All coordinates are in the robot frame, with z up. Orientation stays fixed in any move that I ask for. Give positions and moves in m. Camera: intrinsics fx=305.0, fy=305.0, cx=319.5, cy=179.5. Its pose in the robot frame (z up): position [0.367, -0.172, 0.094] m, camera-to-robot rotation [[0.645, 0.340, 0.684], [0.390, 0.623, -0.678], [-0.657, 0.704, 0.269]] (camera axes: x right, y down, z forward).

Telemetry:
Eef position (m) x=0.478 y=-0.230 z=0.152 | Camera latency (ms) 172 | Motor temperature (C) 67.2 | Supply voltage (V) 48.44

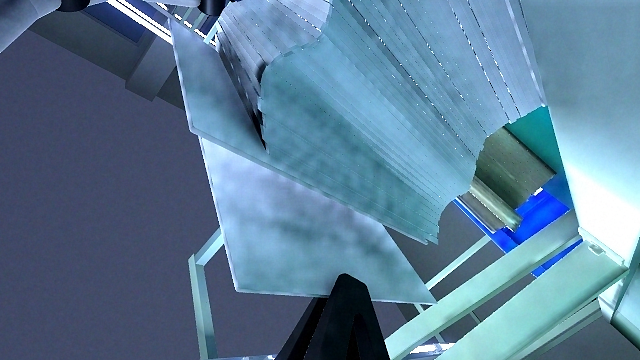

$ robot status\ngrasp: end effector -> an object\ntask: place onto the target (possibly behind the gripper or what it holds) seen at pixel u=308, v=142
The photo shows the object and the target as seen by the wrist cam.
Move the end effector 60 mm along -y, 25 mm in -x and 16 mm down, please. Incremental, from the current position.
x=-0.025 y=-0.060 z=-0.016
